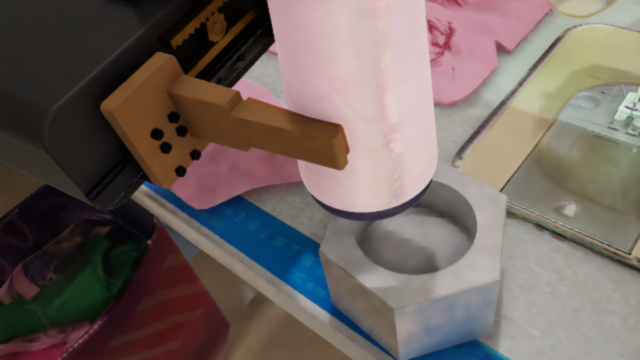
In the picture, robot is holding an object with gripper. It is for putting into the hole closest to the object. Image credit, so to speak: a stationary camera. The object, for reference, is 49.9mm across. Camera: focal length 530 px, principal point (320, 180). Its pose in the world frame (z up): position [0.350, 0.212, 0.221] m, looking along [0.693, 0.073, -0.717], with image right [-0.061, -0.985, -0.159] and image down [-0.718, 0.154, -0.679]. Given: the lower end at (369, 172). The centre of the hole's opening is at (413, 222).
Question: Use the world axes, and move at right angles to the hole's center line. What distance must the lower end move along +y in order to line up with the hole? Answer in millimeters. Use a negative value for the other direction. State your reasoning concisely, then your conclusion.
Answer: Move right ≈ 15.4 mm, along [-0.09, -1.00, 0.00]
Move to the far side ≈ 0.9 mm, along [1.00, -0.09, 0.00]
y: 15.4 × -1.0 + 0.9 × -0.09 = -15.5 mm
Answer: -15.5
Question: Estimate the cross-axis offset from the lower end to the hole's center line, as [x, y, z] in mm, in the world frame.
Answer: [-0.4, -15.5, 0.0]
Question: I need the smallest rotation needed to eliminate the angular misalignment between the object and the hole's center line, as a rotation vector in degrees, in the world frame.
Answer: [0, 1, 0]
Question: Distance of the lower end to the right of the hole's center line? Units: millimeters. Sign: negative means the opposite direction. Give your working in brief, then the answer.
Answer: Lower end at (369, 172), hole at (413, 222)
Gap along the axis ≈ 33.4 mm
Pushed straight in, it lands at (376, 227)
Its miss has a component of 37.3 px left
Scale that way ≈ 2.42 px/mm
Offset = 37.3 / 2.42 = 15.4 mm
Answer: -15.4
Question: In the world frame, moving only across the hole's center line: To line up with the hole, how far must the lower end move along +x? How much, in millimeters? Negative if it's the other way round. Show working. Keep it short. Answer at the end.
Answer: Move right ≈ 15.4 mm, along [-0.09, -1.00, 0.00]
Move to the far side ≈ 0.9 mm, along [1.00, -0.09, 0.00]
x: 15.4 × -0.09 + 0.9 × 1.0 = -0.5 mm
Answer: -0.5
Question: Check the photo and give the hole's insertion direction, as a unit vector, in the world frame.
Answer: [0.00, 0.00, -1.00]
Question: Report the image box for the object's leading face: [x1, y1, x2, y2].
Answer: [307, 129, 433, 222]
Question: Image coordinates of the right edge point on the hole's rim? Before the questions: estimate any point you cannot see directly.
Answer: (476, 217)
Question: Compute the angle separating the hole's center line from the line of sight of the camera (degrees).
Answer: 38°
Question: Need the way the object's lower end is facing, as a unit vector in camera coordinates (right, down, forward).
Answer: [0.16, 0.67, 0.72]
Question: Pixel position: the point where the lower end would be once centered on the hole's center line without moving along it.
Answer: (410, 166)
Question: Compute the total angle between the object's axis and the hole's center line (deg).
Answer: 1°
